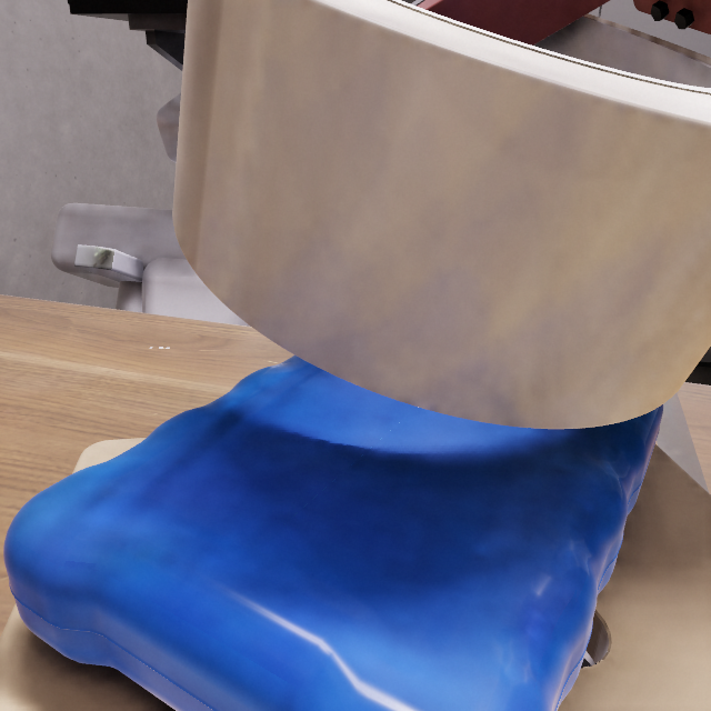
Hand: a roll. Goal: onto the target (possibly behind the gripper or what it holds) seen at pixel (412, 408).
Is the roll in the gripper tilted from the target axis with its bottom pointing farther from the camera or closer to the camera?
farther

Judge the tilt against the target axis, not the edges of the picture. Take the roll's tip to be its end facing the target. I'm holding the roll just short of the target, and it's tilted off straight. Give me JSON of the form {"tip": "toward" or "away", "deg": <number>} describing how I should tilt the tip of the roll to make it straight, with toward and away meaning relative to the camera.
{"tip": "toward", "deg": 11}

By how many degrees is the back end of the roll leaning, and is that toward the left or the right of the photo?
14°, toward the right.

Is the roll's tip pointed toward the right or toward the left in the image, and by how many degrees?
Toward the left, 14°

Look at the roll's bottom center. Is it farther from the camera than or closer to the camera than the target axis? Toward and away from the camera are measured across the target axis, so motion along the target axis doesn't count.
farther
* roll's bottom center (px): [440, 247]
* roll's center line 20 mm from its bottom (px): [470, 164]
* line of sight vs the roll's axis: 66°
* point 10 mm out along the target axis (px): [415, 364]
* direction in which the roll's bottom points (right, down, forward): [-0.24, 0.78, 0.59]
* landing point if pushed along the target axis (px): [432, 352]
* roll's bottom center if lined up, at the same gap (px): [420, 285]
